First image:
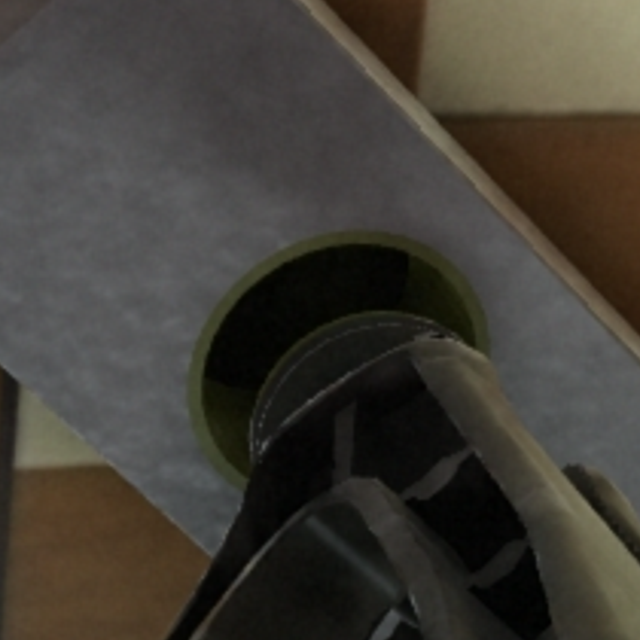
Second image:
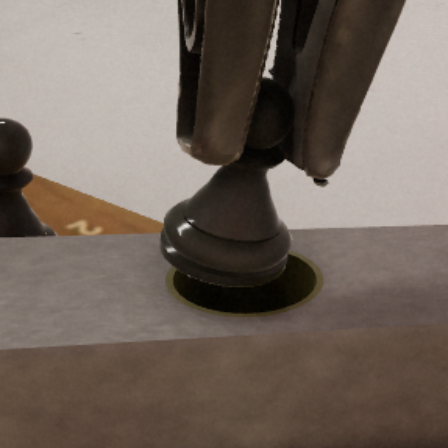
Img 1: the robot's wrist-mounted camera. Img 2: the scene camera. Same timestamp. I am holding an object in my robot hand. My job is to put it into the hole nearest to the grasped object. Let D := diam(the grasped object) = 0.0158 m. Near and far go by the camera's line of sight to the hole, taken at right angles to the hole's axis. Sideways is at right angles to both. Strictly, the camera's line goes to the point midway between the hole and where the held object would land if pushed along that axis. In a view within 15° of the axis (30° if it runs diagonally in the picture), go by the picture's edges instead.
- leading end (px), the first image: [374, 431]
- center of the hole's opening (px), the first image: [340, 373]
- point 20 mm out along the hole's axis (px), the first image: [437, 540]
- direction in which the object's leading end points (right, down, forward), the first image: [-0.20, -0.18, 0.96]
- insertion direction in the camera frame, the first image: [-0.28, -0.33, 0.90]
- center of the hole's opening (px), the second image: [245, 278]
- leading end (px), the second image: [222, 255]
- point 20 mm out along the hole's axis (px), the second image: [253, 129]
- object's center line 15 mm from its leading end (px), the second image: [250, 147]
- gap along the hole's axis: 3.0 mm
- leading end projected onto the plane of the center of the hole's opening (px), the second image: [221, 276]
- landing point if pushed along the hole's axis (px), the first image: [360, 408]
